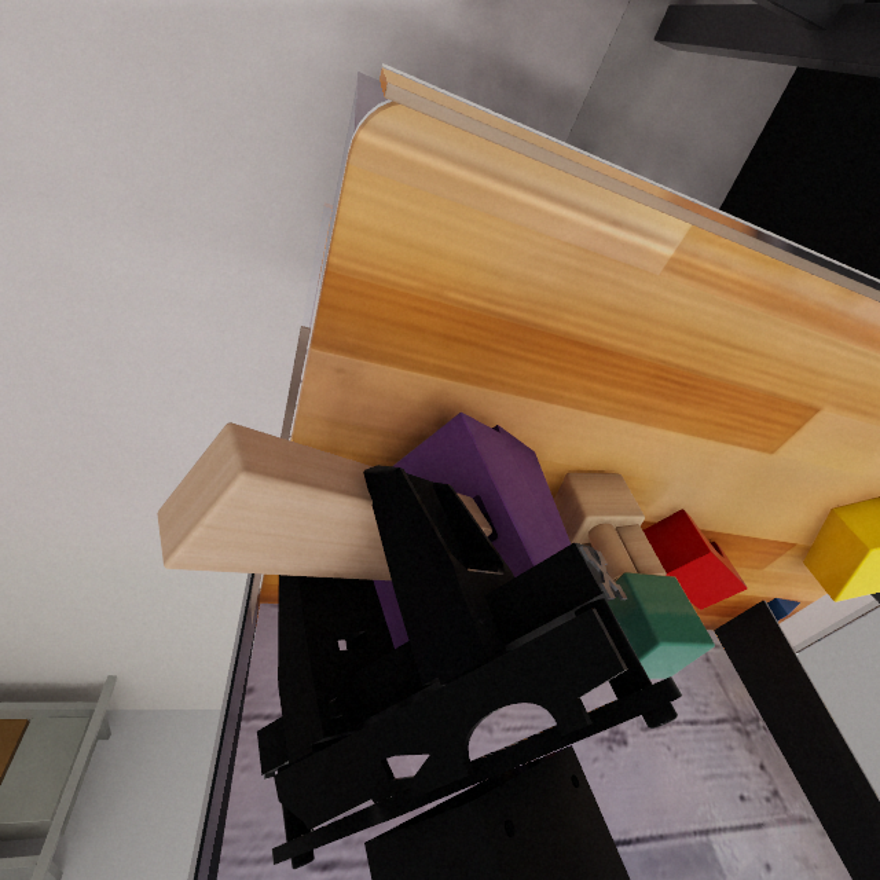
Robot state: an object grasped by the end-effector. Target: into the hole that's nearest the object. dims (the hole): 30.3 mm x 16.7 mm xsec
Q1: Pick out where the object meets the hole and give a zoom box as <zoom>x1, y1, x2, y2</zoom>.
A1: <zoom>220, 320, 640, 740</zoom>
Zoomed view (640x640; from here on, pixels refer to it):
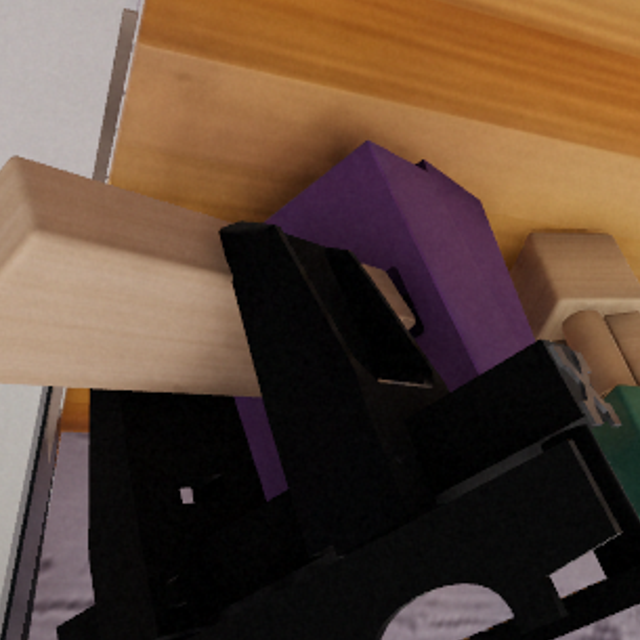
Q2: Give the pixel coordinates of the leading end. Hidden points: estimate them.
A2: (356, 335)
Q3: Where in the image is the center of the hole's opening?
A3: (358, 331)
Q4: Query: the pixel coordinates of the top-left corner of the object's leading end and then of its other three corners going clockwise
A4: (300, 347), (385, 268), (419, 322), (328, 403)
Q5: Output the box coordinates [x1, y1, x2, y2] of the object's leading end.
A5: [300, 268, 419, 403]
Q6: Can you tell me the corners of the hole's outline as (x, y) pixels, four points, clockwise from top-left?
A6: (298, 332), (395, 264), (425, 331), (321, 397)
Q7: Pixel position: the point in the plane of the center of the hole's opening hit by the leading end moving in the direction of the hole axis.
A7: (358, 335)
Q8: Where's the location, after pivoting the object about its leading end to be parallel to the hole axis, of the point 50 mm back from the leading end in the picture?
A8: (188, 307)
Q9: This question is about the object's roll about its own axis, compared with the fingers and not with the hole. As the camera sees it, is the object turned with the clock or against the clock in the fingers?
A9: against
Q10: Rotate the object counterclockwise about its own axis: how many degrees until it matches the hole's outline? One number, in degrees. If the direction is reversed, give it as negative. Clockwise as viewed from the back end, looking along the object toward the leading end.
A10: -9
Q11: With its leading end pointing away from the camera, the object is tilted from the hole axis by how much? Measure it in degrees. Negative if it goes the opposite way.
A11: 0
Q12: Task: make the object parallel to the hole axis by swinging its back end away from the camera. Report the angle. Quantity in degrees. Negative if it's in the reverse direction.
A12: 0
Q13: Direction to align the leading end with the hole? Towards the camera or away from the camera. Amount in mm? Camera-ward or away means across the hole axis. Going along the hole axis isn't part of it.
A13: Away, 0.3 mm
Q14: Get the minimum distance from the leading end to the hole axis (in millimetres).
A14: 0.9 mm
